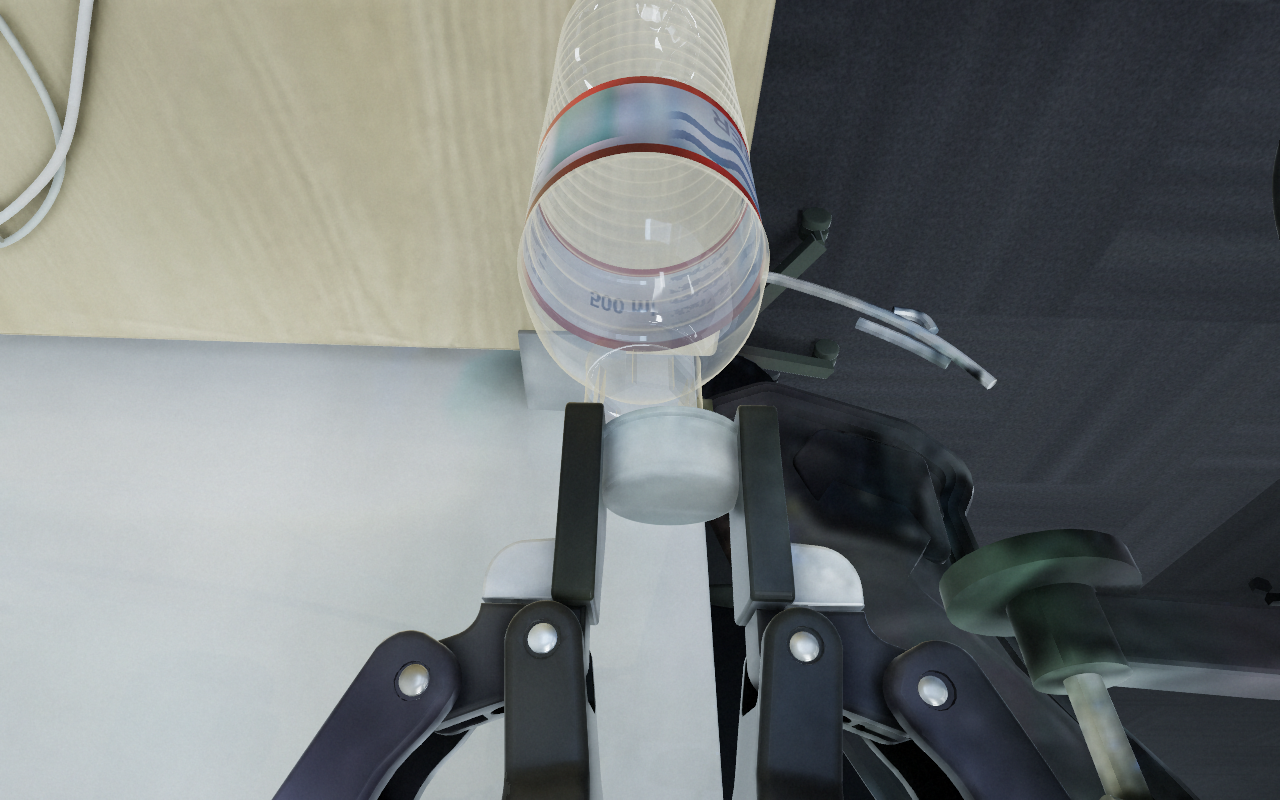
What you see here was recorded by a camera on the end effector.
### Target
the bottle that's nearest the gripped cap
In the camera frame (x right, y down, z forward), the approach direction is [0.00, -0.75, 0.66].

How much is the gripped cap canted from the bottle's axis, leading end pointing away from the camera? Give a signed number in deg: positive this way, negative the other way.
-10
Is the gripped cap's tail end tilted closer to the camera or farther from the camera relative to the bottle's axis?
Farther
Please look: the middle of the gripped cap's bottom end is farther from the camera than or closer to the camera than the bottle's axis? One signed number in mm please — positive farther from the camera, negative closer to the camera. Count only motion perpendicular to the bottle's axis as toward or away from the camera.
-3.5
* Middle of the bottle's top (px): (643, 416)
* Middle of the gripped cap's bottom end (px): (669, 443)
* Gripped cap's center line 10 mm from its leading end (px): (670, 489)
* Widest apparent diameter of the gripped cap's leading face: 149 px
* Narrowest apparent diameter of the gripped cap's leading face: 70 px
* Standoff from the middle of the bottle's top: 10.0 mm
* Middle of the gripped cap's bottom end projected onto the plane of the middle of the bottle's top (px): (668, 404)
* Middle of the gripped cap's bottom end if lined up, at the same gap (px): (643, 454)
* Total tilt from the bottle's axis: 10 deg
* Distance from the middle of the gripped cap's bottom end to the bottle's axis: 6.4 mm
